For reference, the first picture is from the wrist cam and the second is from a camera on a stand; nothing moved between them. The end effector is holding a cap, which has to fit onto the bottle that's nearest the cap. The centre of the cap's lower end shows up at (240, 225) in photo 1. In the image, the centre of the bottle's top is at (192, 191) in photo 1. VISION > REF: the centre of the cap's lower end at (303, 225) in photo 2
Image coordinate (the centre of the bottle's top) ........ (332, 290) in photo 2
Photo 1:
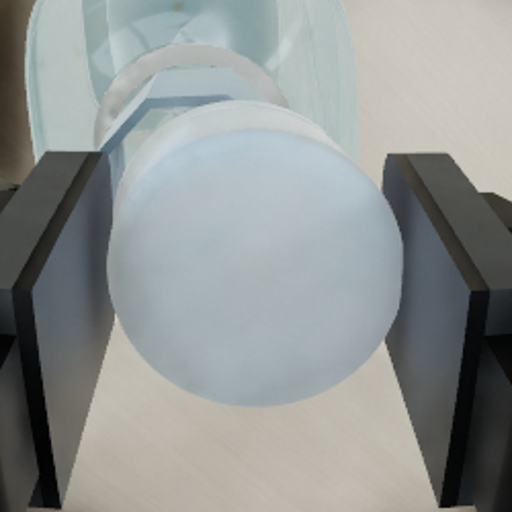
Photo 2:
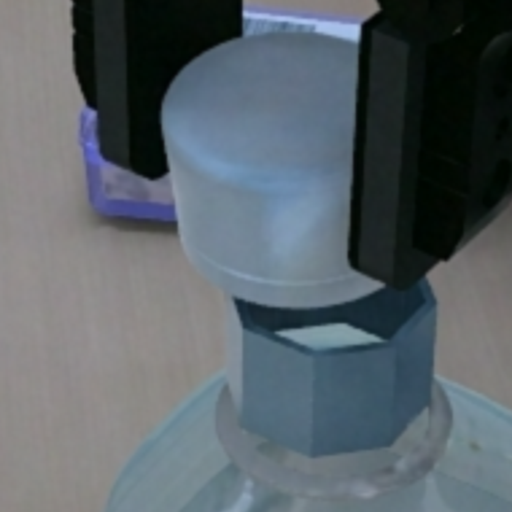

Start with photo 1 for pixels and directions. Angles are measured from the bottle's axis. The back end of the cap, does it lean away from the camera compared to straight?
No

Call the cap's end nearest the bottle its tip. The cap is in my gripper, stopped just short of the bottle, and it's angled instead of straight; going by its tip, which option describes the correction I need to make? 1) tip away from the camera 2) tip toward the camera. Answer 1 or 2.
2

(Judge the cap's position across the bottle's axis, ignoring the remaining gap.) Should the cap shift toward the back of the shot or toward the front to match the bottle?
Toward the front

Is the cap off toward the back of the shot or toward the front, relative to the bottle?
Toward the back

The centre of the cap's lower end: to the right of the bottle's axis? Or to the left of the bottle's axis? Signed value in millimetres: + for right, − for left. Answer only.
6.6
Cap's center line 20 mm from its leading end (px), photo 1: (240, 282)
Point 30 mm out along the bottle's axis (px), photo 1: (173, 294)
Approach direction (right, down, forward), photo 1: [-0.03, -0.25, 0.97]
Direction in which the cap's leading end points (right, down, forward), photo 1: [-0.03, -0.15, 0.99]
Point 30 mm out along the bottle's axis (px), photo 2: (339, 98)
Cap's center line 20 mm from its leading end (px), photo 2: (297, 104)
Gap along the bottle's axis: 6.1 mm
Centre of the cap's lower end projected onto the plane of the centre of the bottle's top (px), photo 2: (302, 262)
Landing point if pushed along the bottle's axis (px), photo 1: (241, 208)

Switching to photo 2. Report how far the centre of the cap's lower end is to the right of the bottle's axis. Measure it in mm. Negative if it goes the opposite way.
-4.0

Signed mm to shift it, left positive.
-4.0 mm
